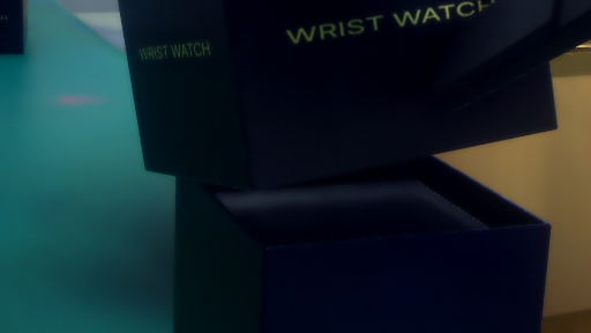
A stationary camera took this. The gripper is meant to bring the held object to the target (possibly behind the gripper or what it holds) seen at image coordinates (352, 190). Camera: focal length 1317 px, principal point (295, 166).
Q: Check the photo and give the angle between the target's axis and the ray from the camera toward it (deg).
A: 73
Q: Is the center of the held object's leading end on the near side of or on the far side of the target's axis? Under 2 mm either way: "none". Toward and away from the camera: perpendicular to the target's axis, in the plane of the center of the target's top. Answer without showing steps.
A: Near side
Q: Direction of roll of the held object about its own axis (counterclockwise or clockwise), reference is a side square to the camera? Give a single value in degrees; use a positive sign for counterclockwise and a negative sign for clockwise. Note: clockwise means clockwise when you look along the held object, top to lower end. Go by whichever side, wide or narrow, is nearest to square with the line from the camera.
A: 25
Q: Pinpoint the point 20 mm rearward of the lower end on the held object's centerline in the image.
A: (329, 83)
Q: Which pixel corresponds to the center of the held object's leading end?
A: (339, 151)
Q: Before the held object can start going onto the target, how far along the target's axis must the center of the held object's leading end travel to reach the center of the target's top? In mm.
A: 15 mm
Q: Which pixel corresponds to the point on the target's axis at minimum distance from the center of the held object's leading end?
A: (355, 142)
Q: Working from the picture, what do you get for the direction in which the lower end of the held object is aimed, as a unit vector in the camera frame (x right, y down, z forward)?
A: [0.15, 0.98, 0.12]
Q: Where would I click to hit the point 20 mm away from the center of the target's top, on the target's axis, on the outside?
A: (356, 126)
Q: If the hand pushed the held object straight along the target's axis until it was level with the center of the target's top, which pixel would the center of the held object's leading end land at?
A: (336, 201)
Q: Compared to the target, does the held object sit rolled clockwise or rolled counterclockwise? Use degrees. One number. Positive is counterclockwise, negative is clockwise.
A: 4
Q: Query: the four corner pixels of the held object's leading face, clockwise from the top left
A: (144, 171), (402, 121), (560, 129), (252, 192)
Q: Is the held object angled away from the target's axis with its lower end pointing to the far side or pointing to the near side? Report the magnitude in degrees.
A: 8° to the near side
